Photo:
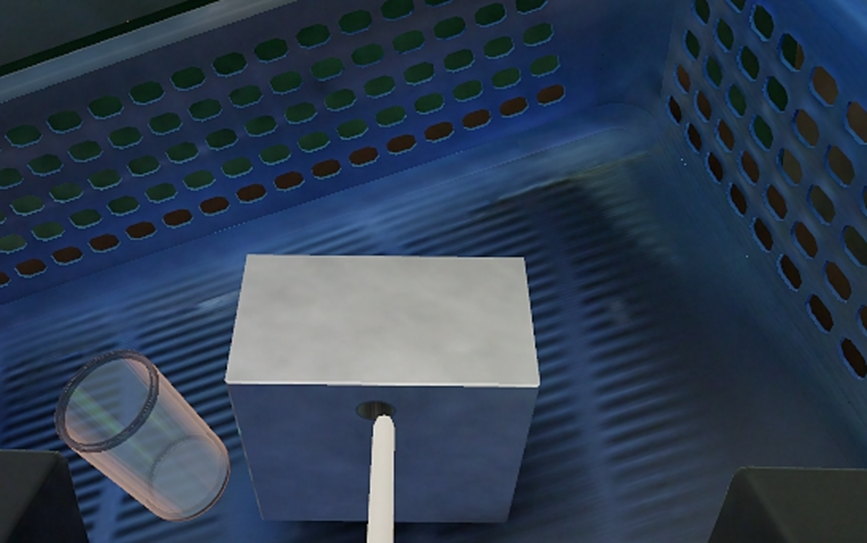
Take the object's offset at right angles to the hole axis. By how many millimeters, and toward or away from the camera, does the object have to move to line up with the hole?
5 mm away from the camera.

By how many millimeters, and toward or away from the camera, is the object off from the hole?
5 mm toward the camera.

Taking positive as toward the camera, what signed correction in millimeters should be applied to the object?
-5 mm

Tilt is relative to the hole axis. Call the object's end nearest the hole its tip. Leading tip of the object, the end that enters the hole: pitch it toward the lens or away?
Toward the lens

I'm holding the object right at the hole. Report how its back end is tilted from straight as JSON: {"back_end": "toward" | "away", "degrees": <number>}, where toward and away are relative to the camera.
{"back_end": "toward", "degrees": 6}

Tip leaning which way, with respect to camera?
Away from the camera.

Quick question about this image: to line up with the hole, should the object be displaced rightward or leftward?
It should be displaced leftward.

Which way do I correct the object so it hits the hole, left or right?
left
